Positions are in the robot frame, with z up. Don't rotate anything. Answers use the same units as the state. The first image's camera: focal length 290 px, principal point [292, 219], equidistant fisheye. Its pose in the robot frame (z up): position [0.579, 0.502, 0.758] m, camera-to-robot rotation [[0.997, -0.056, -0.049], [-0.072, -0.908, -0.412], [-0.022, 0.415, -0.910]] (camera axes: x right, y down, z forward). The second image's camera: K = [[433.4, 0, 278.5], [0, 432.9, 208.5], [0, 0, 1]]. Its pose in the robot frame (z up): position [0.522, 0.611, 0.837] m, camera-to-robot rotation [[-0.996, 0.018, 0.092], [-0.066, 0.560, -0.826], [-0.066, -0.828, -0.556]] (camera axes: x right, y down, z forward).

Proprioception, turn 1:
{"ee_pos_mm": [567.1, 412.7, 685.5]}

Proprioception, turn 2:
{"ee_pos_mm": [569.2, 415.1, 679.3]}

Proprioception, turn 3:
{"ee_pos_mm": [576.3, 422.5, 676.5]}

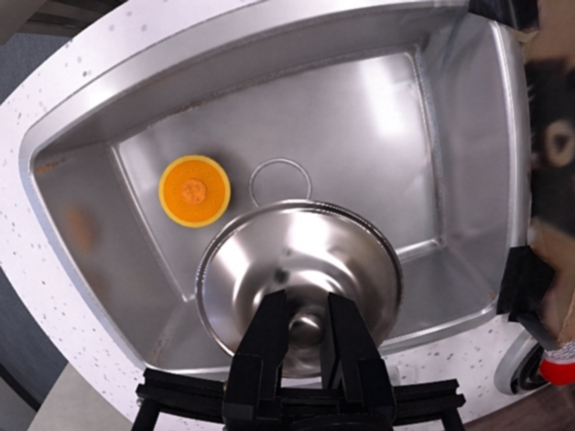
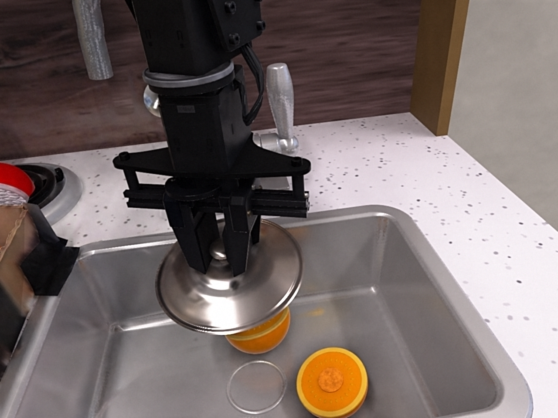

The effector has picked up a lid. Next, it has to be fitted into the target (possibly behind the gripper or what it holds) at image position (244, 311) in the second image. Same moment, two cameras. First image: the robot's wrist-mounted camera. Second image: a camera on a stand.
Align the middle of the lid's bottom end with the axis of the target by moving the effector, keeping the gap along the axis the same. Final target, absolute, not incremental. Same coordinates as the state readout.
[565.7, 446.5, 676.5]
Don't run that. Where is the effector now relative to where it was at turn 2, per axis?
[7.1, 7.4, -2.8]
